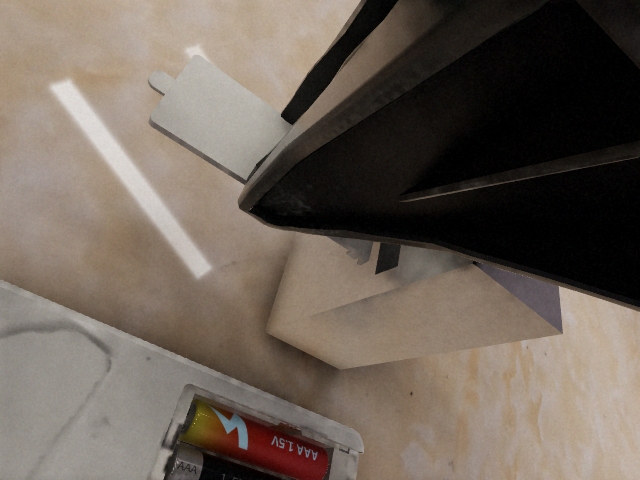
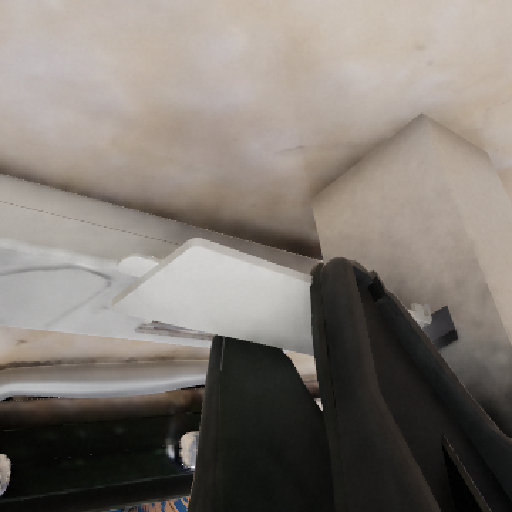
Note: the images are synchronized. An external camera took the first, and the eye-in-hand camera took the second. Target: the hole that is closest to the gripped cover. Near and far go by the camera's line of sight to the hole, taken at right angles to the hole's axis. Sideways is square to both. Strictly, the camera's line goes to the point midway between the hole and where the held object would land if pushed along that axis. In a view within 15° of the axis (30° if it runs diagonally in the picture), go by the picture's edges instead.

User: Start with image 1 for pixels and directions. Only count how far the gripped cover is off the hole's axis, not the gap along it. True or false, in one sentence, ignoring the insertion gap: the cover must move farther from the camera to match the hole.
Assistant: False, it must not move farther from the camera.
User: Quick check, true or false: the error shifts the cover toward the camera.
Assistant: False
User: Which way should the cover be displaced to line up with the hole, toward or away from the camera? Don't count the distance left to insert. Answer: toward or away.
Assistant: toward
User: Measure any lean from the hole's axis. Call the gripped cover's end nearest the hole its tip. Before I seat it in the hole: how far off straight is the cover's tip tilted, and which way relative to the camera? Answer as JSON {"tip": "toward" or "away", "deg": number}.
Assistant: {"tip": "toward", "deg": 5}
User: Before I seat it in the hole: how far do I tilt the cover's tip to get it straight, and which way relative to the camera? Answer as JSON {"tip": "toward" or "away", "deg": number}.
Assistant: {"tip": "away", "deg": 5}
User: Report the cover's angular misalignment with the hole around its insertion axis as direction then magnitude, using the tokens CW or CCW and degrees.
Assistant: CW 2
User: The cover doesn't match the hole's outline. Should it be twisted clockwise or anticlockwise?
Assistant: anticlockwise
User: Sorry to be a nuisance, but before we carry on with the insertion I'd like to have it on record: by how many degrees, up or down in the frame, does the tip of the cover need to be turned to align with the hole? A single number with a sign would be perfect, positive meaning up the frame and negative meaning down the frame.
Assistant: -2°
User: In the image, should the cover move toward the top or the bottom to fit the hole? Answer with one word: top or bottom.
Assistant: top
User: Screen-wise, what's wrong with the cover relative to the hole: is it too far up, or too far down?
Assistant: It's too far down on the screen.
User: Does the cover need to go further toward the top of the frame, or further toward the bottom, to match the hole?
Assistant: Further toward the top
